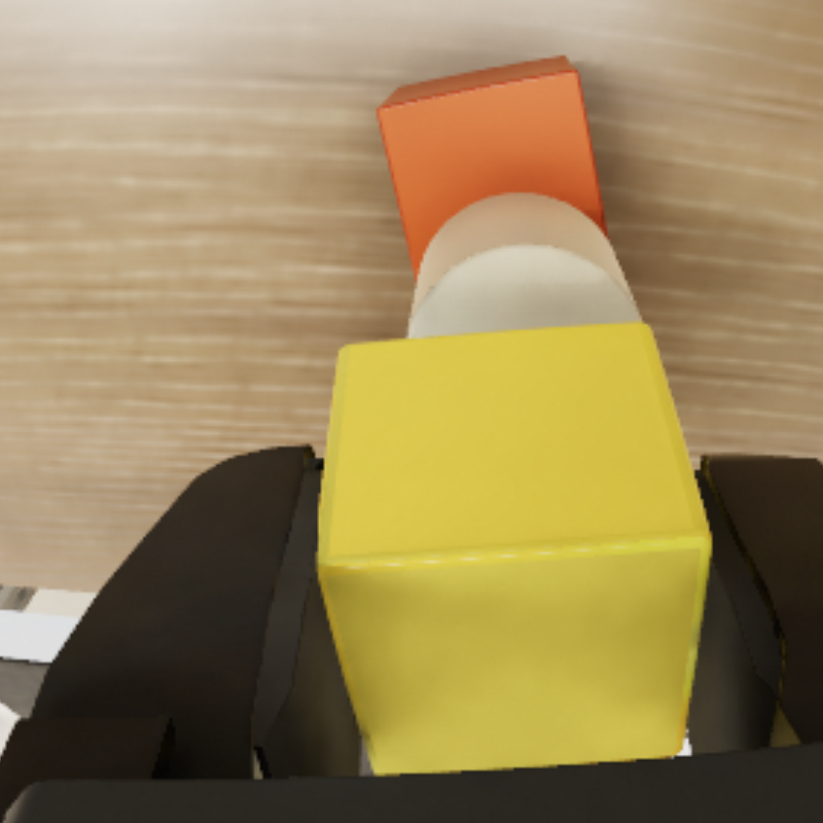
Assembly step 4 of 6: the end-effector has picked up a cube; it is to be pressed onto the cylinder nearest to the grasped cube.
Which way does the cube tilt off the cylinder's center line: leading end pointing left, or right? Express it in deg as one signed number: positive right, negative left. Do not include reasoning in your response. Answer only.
-1
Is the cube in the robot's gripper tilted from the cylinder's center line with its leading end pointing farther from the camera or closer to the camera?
closer
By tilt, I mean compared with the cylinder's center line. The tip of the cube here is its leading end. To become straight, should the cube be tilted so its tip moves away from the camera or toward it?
It should be tilted so its tip moves away from the camera.
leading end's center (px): (503, 448)
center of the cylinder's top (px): (526, 364)
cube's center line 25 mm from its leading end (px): (517, 639)
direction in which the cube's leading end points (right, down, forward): [-0.05, -0.71, 0.71]
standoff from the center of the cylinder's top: 21.6 mm
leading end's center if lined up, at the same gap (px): (533, 442)
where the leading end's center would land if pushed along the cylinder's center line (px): (501, 369)
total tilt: 13 degrees
